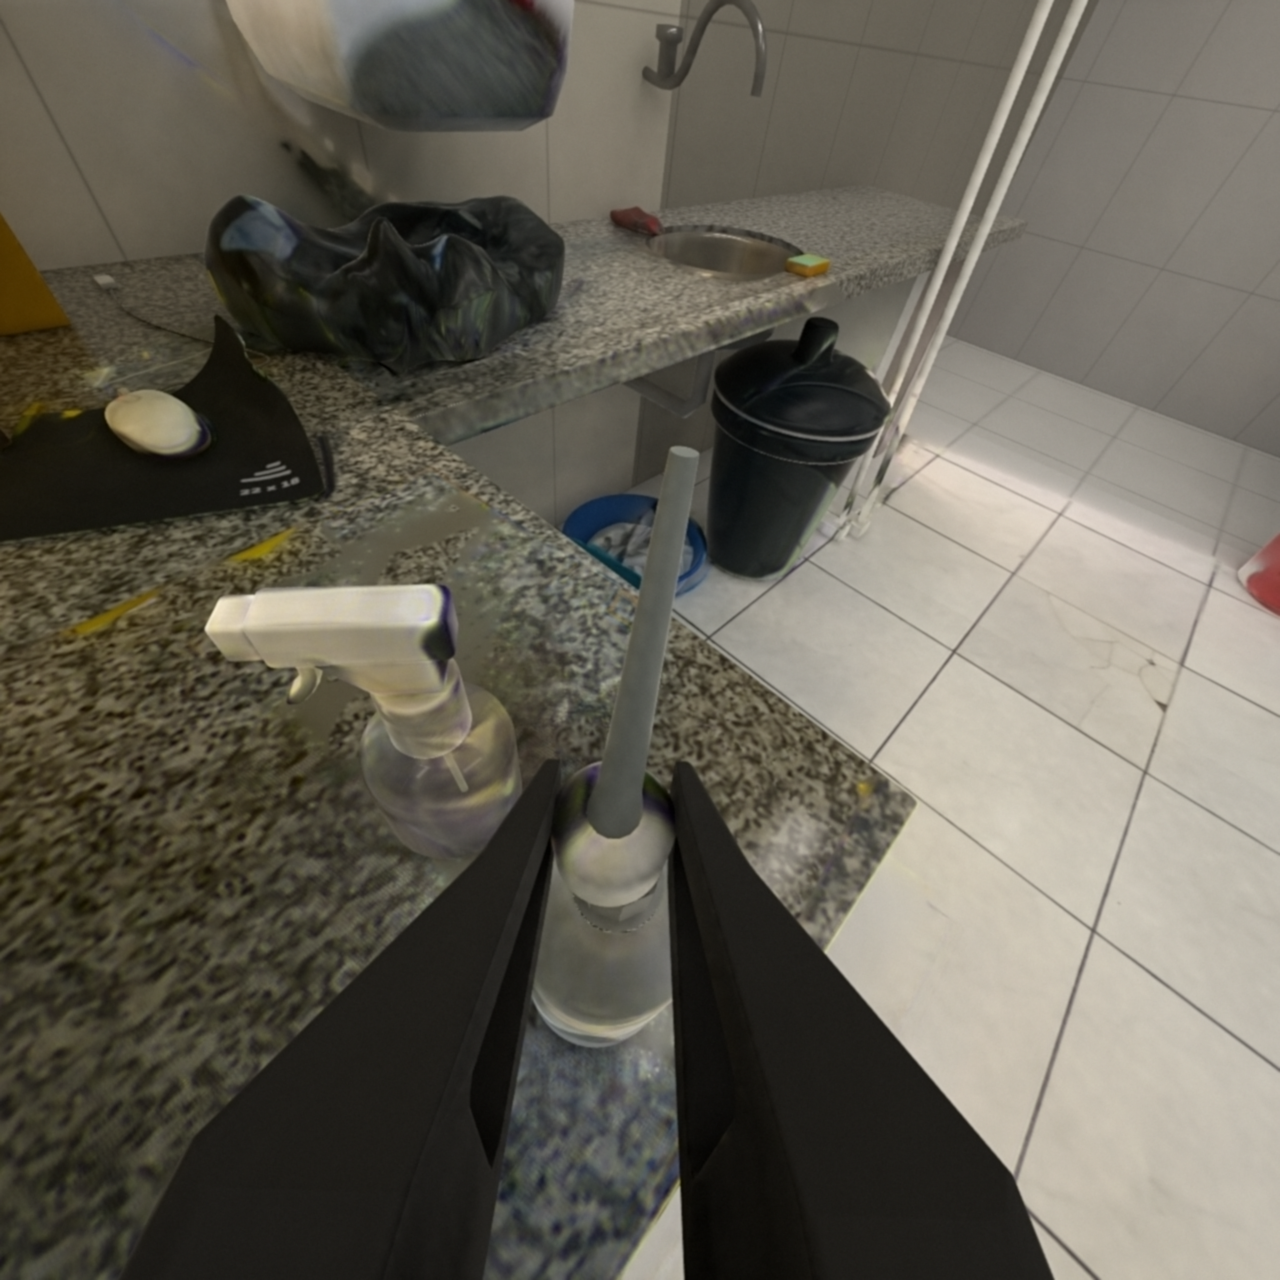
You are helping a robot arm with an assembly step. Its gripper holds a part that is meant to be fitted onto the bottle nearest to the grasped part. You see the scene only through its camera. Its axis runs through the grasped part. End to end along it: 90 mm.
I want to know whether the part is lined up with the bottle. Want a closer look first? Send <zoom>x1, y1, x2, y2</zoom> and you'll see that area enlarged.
<zoom>400, 560, 790, 950</zoom>
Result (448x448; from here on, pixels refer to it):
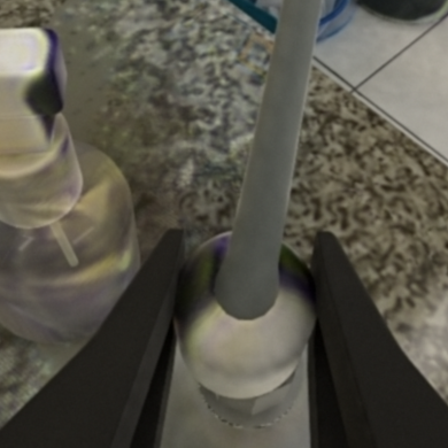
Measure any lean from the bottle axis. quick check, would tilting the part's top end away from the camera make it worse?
no
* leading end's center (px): (242, 328)
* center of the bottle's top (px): (256, 345)
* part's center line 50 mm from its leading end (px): (255, 219)
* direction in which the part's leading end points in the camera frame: [-0.08, 0.59, 0.80]
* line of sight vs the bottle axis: 18°
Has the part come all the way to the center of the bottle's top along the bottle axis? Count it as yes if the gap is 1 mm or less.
no
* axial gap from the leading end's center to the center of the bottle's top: 9.7 mm
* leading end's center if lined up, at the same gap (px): (260, 328)
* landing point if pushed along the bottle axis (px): (239, 344)
